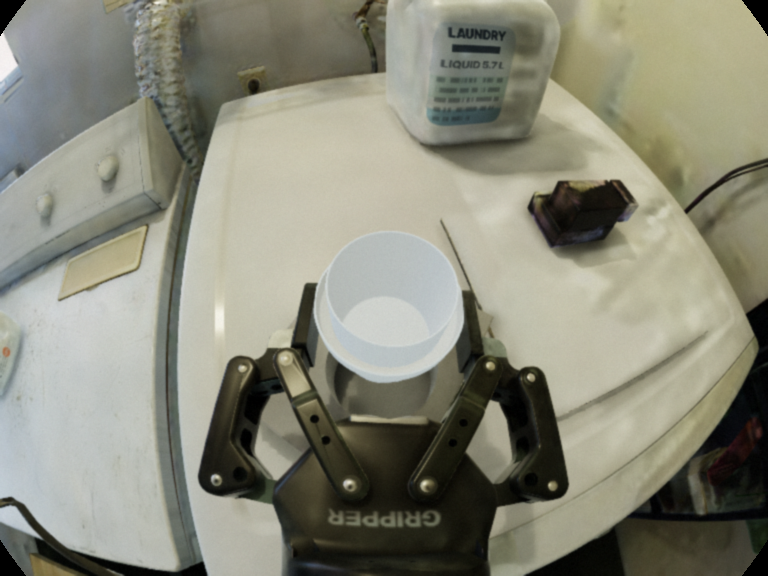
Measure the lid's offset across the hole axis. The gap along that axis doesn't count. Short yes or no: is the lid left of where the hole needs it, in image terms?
No
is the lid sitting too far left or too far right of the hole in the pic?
too far right
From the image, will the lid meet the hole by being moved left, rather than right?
Yes
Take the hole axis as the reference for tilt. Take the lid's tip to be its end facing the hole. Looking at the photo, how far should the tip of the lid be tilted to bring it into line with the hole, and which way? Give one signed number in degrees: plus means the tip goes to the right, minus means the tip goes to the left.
4°
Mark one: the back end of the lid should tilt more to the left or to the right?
left
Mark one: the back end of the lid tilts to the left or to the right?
right
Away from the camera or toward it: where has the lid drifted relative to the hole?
Away from it
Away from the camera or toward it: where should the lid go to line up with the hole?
Toward it
